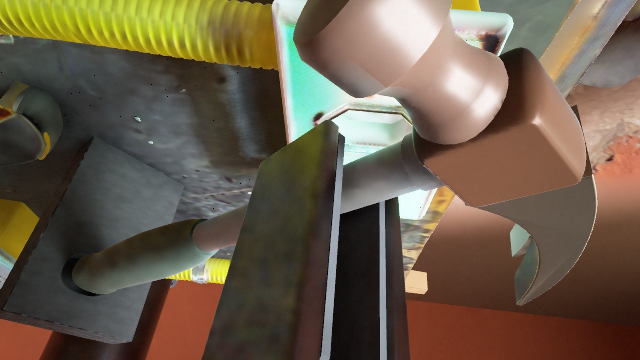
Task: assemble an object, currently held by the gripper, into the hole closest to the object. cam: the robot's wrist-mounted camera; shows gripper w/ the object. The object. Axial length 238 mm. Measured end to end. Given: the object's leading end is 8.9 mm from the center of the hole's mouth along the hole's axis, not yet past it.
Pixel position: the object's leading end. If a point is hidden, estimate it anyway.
[96, 274]
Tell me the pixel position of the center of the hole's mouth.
[89, 274]
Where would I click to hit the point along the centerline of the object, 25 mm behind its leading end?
[112, 269]
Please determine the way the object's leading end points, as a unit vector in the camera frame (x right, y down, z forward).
[-0.70, 0.27, 0.66]
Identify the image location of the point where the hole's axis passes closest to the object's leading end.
[96, 272]
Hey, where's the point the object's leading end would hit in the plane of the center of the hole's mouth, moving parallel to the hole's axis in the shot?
[90, 277]
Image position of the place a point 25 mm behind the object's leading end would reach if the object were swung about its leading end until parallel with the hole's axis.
[117, 267]
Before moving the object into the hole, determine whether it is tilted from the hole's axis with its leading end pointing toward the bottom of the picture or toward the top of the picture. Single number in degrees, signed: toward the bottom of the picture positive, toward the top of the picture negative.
0
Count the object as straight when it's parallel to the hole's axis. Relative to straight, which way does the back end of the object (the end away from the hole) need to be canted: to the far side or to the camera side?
Far side
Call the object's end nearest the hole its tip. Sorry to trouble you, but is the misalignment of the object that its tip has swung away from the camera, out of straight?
Yes
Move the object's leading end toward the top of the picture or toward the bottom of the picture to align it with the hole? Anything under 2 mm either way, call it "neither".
neither
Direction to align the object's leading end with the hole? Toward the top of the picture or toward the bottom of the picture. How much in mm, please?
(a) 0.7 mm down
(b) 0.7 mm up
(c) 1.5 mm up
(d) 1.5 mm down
c
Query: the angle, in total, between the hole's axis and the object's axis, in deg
7°
